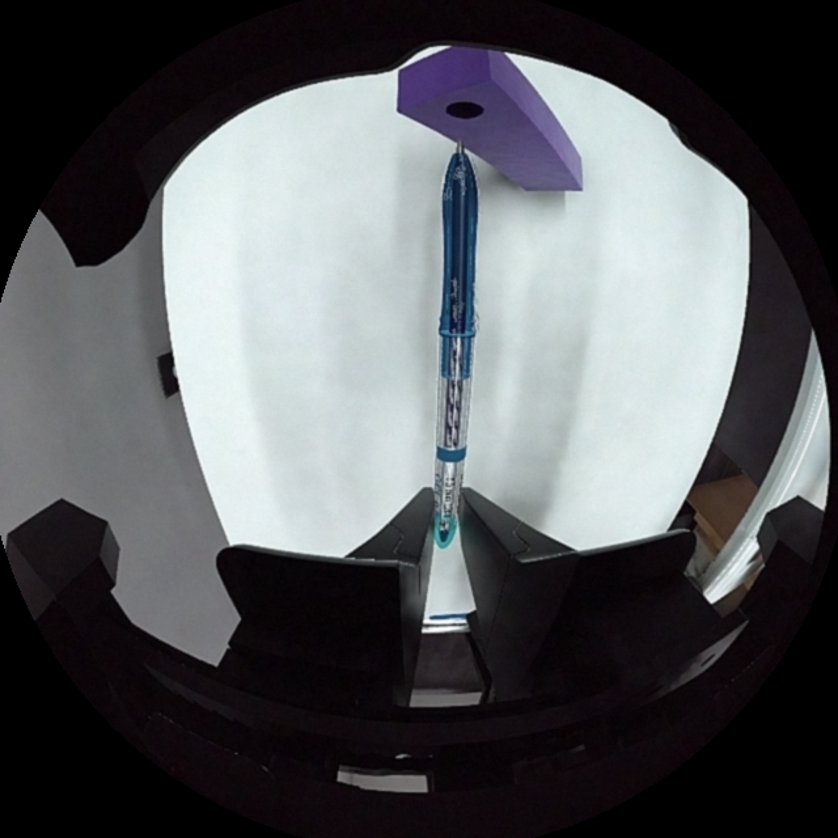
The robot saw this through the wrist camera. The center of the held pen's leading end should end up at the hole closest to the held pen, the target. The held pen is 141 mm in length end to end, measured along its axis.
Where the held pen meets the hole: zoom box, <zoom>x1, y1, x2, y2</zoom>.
<zoom>330, 50, 520, 240</zoom>
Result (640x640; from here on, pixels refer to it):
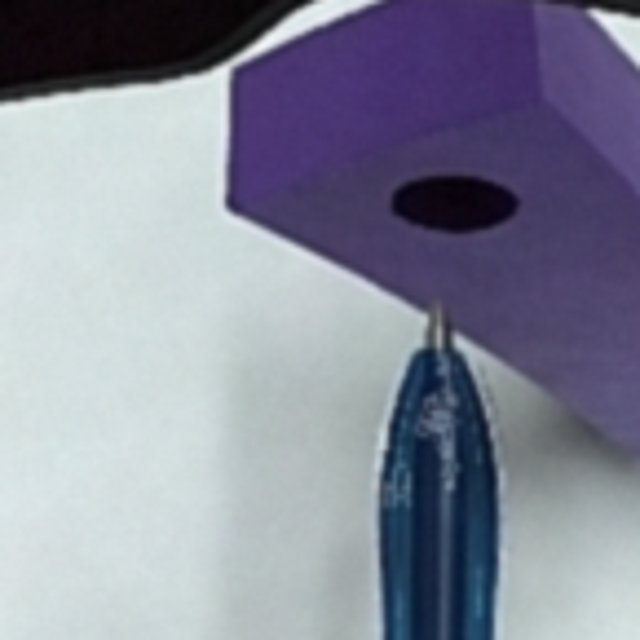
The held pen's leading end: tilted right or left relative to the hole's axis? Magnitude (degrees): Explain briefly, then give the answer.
Leading end at (437, 299)
20 mm back along its center line: (439, 519)
If it were straight, that would be at (438, 518)
The difference has a component of 0.3 px right
At about 13.38 px/mm, that's 0.3 / 13.38 = 0.0 mm
Its rear end leans asin(0.0 / 20) = 0° that way
Answer: 0°
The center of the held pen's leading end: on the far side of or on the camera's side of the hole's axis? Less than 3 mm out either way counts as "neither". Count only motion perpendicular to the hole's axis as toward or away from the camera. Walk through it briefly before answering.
Leading end at (437, 299), hole at (455, 205)
Gap along the axis ≈ 12.9 mm
Pushed straight in, it lands at (435, 179)
Its miss has a component of 25.8 px towards the camera
Scale that way ≈ 5.78 px/mm
Offset = 25.8 / 5.78 = 4.5 mm
Answer: camera's side
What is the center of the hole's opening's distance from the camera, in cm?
10.0 cm
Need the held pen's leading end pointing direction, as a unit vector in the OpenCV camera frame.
[0.00, -0.89, -0.45]
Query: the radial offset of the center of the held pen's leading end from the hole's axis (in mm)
4.7 mm
